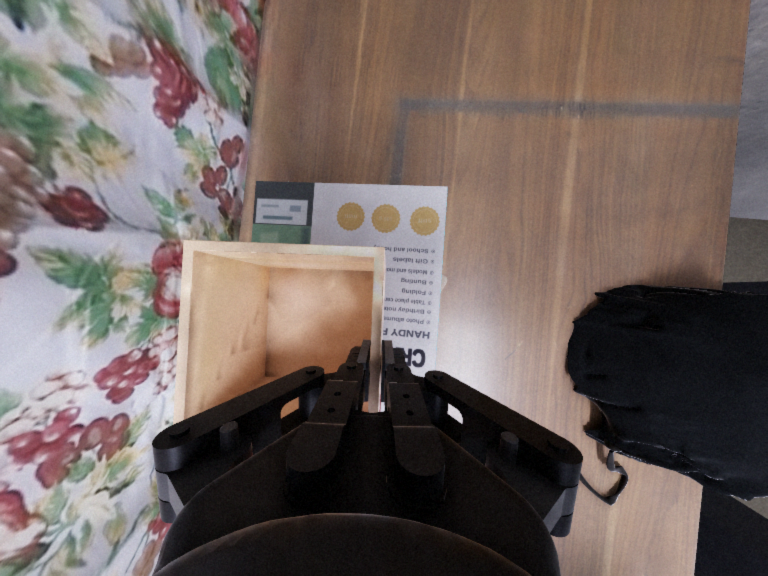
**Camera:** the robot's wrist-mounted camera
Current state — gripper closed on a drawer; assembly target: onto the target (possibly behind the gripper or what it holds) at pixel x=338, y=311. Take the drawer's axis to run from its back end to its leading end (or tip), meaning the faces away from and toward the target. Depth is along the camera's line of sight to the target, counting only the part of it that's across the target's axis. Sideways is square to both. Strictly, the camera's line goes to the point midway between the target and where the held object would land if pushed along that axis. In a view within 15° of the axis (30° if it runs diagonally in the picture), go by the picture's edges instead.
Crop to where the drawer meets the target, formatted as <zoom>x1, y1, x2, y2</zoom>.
<zoom>100, 116, 560, 576</zoom>
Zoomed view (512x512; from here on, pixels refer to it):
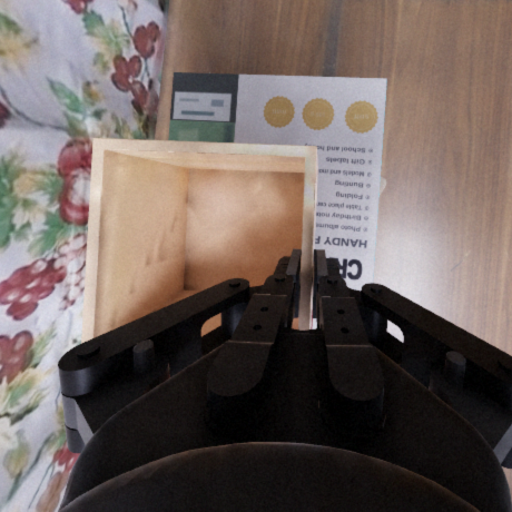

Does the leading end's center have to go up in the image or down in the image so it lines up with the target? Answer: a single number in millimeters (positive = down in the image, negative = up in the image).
-10.6

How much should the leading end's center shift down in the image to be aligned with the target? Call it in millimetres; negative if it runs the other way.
-10.6

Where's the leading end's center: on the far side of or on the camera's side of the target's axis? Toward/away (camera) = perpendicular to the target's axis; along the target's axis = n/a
far side

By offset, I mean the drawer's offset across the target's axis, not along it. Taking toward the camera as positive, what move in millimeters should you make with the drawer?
9.2 mm

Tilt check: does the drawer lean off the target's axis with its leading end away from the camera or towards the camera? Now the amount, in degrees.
away, 4°

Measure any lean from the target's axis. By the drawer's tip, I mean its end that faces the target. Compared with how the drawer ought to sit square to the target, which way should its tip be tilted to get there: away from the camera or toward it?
Toward it

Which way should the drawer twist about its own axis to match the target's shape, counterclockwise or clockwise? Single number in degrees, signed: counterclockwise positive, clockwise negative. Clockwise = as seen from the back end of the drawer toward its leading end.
-2

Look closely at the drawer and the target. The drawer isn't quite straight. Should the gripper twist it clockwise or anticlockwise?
clockwise

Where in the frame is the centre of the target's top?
[265, 217]

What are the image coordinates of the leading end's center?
[247, 236]

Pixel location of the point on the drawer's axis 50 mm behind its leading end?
[226, 247]

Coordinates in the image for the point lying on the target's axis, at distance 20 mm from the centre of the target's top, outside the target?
[259, 218]

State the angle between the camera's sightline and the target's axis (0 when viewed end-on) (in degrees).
17°

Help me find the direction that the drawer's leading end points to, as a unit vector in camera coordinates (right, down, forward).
[0.01, 0.02, 1.00]

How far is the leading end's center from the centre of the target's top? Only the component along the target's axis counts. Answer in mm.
Unclear from this far: probably 16 to 43 mm. A closer look would help.

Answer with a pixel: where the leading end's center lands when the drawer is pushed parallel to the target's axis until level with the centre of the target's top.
[260, 230]
